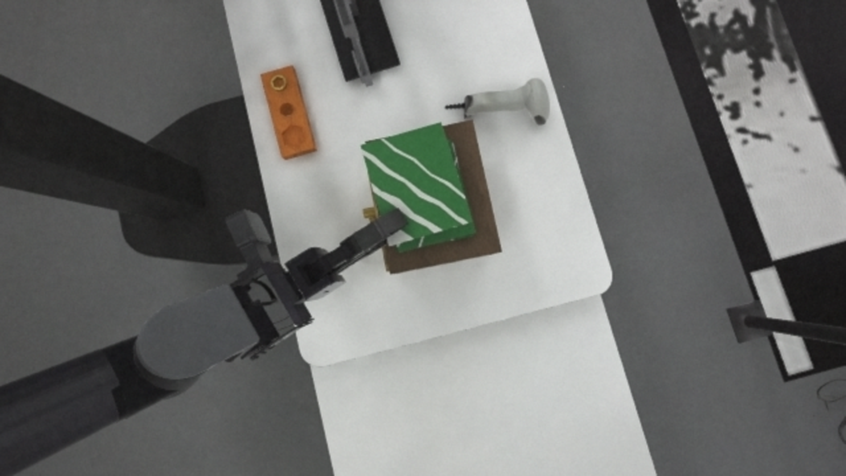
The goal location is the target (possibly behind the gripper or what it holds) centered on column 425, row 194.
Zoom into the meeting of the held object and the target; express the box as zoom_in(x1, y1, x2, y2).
zoom_in(340, 70, 530, 260)
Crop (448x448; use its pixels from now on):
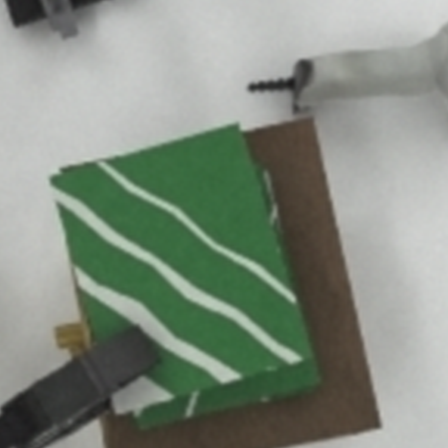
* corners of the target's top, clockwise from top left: (83, 207), (261, 162), (321, 382), (138, 429)
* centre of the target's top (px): (201, 293)
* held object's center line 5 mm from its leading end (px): (178, 265)
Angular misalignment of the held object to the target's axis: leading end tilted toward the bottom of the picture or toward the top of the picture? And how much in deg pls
down, 1°
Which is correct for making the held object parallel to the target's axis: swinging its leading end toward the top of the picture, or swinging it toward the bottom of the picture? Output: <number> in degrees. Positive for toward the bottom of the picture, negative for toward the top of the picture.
-1
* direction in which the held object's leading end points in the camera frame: [0.01, 0.12, 0.99]
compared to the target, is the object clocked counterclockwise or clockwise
counterclockwise
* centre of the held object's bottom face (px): (178, 267)
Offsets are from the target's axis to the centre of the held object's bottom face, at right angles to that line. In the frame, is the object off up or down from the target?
up
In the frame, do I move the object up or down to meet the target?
down
